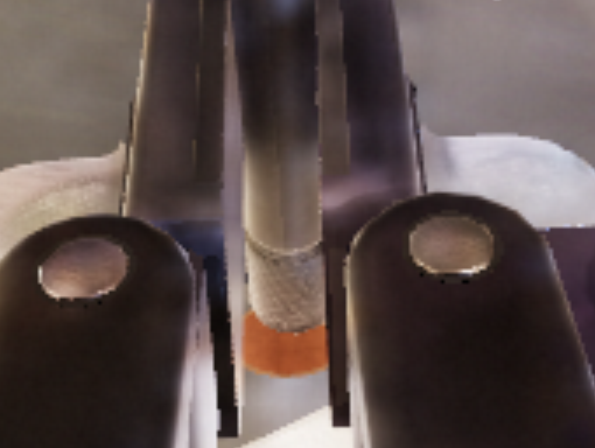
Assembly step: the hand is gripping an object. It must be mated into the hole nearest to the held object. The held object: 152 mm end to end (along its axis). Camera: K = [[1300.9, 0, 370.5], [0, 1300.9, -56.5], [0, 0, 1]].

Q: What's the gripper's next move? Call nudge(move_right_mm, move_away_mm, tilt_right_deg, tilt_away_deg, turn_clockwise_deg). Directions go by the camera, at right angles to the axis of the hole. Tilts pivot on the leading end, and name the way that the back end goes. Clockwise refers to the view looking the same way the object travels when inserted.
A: nudge(-0.4, 0.3, -1, 22, 0)
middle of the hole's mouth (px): (292, 336)
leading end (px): (293, 302)
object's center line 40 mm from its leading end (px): (278, 47)
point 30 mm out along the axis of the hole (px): (272, 91)
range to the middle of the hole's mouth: 15.0 cm
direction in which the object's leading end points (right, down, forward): [-0.01, 0.74, 0.67]
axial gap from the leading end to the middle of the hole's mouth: 4.6 mm
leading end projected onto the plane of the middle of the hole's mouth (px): (296, 337)
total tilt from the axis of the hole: 21.9 degrees
